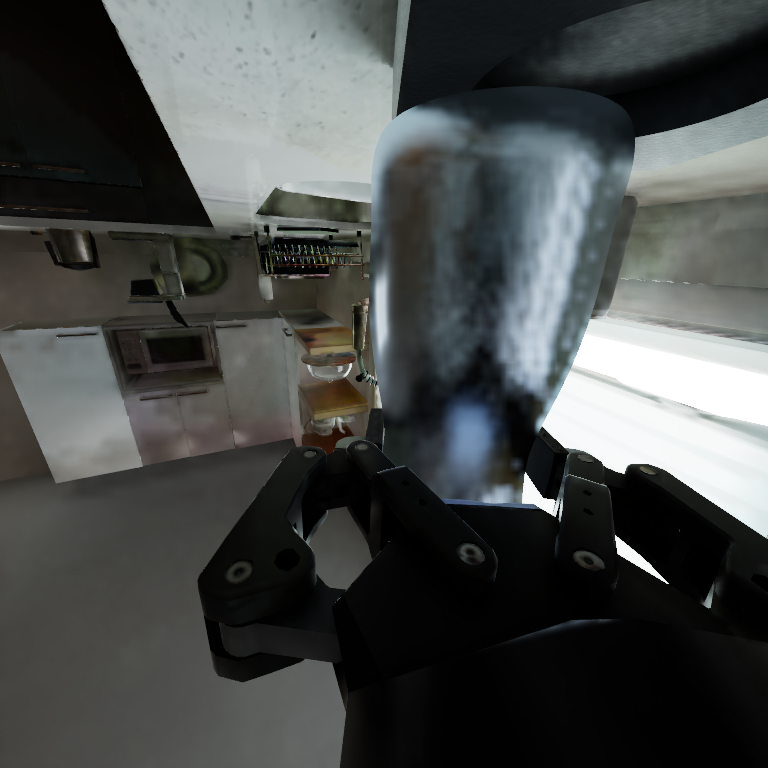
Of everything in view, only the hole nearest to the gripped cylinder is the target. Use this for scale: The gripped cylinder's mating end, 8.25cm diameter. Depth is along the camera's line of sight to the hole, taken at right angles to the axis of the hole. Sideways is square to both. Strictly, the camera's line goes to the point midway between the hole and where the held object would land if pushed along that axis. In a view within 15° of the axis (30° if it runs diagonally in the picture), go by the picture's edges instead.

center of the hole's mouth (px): x=613, y=98
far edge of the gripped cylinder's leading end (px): x=502, y=161
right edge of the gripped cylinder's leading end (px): x=627, y=123
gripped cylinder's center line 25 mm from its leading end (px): x=483, y=217
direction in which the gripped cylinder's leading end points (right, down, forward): [0.03, -0.92, -0.39]
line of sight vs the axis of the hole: 71.8°
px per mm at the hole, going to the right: 4.1
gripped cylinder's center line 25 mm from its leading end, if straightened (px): x=484, y=217
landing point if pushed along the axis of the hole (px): x=497, y=115
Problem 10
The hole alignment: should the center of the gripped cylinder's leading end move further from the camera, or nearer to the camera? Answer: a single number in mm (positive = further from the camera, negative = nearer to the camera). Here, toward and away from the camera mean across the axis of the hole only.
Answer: -2.1
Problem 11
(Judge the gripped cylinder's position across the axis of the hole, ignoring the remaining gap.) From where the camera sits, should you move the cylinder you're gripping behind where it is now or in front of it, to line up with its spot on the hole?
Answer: In front
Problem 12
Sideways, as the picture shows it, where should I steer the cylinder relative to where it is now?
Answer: Further right
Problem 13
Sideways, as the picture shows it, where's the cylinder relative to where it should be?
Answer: Too far left
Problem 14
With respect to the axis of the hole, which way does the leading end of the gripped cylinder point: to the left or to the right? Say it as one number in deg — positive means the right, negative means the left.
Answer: 1.0
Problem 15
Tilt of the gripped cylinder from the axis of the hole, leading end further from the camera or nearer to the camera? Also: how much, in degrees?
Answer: 1.3° nearer
